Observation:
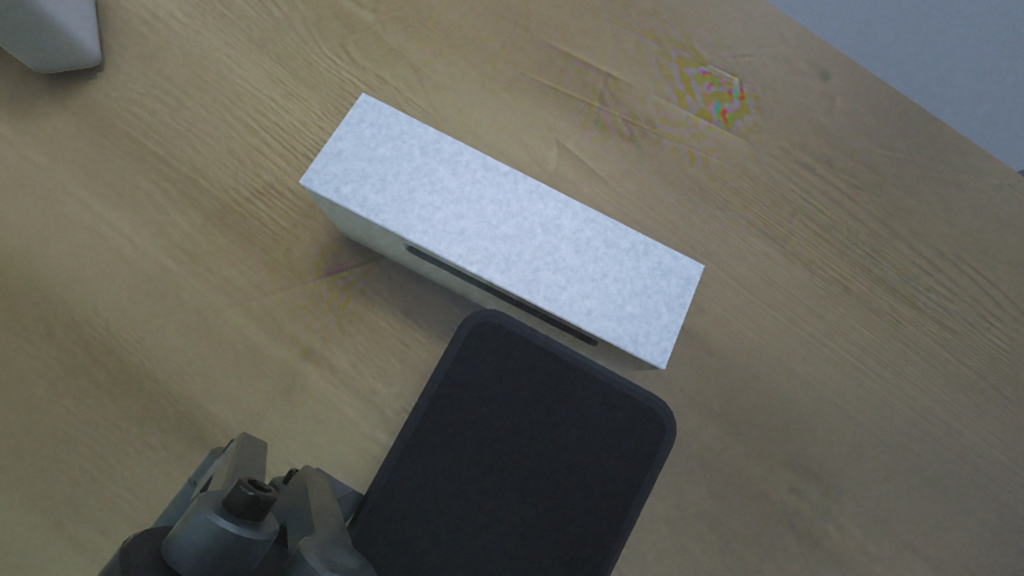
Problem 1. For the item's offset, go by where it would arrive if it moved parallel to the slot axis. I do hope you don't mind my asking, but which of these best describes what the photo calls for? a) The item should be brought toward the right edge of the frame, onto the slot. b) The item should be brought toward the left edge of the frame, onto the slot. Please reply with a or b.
b
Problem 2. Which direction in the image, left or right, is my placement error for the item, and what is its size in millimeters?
Right, 34 mm
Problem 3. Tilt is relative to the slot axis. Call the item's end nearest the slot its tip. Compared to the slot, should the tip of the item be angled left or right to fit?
Left.
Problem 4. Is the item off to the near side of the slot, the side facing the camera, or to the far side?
near
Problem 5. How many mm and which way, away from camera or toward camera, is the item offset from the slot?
7 mm toward the camera.
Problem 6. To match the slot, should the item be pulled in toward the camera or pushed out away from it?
Pushed out
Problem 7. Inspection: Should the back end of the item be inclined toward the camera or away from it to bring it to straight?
The back end should be inclined 9° toward the camera.
